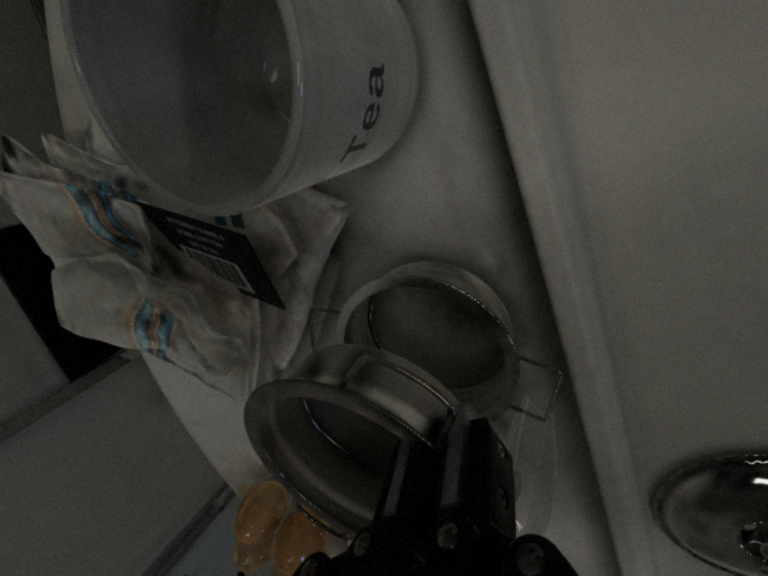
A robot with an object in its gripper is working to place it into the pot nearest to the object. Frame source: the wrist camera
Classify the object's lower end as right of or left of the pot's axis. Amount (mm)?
Left, 3.9 mm

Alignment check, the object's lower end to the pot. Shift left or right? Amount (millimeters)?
Right, 3.9 mm

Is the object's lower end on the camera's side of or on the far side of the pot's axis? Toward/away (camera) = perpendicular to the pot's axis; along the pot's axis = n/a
Far side

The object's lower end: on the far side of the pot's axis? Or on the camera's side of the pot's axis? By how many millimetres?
Far side, 4.0 mm

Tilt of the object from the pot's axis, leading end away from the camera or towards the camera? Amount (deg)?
Towards, 6 degrees

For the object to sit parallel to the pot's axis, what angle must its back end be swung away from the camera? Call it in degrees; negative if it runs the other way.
-6

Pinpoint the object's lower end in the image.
(381, 417)

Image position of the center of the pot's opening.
(419, 362)

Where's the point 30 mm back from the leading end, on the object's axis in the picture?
(349, 479)

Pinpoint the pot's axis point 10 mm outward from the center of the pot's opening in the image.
(413, 374)

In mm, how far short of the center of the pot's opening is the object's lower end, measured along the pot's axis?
38.9 mm

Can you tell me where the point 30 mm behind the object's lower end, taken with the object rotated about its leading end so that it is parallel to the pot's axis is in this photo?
(351, 476)

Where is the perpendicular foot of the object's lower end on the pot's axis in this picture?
(392, 416)

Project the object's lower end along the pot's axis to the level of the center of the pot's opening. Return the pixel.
(409, 364)
